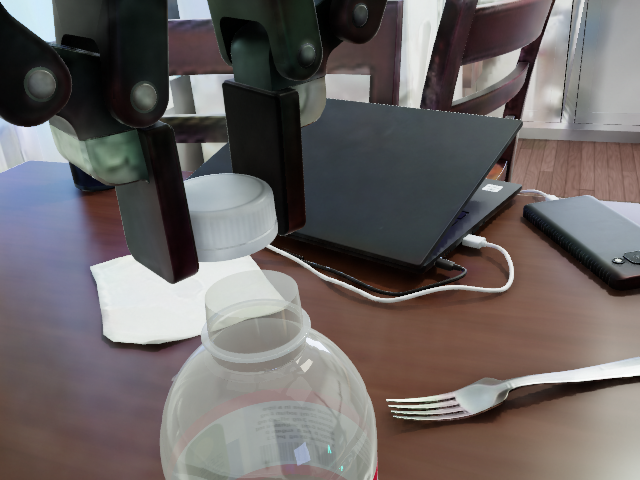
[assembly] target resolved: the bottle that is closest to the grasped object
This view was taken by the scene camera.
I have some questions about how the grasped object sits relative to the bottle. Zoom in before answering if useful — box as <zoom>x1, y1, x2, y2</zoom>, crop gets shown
<zoom>130, 150, 340, 360</zoom>
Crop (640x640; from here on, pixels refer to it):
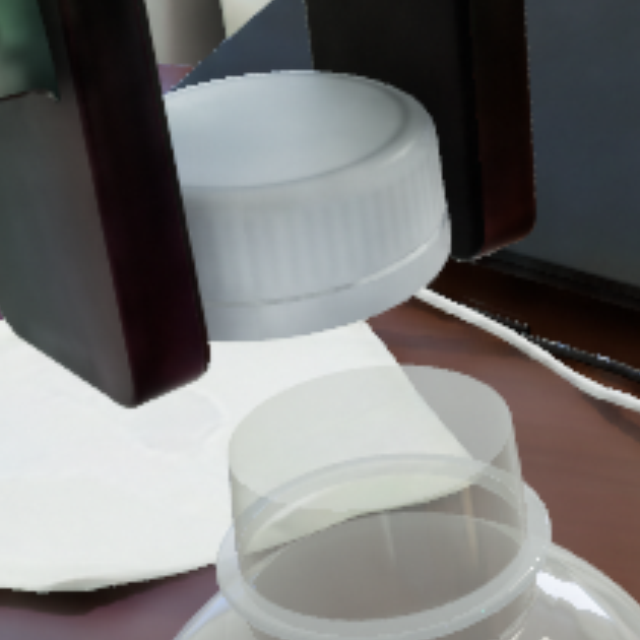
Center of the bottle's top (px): (369, 432)
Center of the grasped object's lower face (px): (277, 259)
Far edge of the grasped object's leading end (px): (270, 190)
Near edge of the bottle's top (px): (382, 508)
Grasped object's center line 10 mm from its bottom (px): (262, 148)
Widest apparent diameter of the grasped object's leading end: 352 px
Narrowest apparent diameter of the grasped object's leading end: 151 px
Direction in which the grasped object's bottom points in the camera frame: [0.05, 0.89, 0.45]
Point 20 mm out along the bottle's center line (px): (342, 221)
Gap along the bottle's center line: 16.6 mm
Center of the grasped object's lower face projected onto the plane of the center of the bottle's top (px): (303, 432)
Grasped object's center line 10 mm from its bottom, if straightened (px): (261, 147)
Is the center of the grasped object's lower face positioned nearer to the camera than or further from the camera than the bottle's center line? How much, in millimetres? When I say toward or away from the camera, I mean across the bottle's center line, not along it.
Further, 1.7 mm
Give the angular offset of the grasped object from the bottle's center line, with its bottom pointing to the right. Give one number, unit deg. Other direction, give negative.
0
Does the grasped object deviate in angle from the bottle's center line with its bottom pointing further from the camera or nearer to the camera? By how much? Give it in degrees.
Further, 1°
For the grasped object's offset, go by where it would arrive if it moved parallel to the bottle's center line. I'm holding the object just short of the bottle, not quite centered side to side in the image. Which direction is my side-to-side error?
Leftward.
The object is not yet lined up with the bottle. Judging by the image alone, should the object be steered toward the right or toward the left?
Toward the right
